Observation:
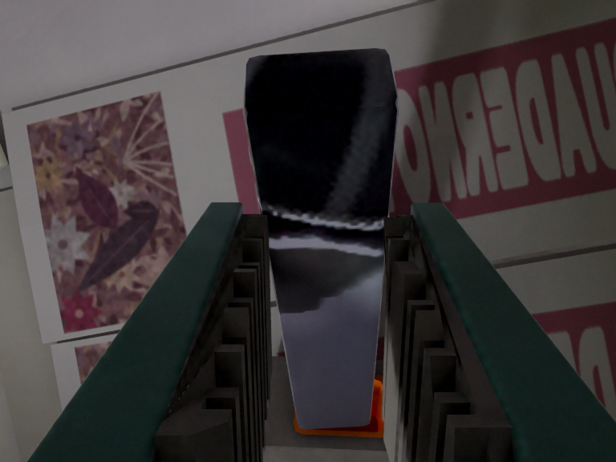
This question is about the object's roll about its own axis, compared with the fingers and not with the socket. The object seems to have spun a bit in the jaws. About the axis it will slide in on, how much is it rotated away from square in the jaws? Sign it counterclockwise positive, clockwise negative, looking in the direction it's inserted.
3°
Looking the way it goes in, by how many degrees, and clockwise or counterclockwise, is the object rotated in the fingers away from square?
It's rotated 3° counterclockwise away from square.
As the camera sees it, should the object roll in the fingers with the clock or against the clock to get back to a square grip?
with the clock
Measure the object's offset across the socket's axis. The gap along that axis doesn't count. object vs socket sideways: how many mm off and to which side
2.2 mm, left
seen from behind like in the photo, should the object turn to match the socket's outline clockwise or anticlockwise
clockwise
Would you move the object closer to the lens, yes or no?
No
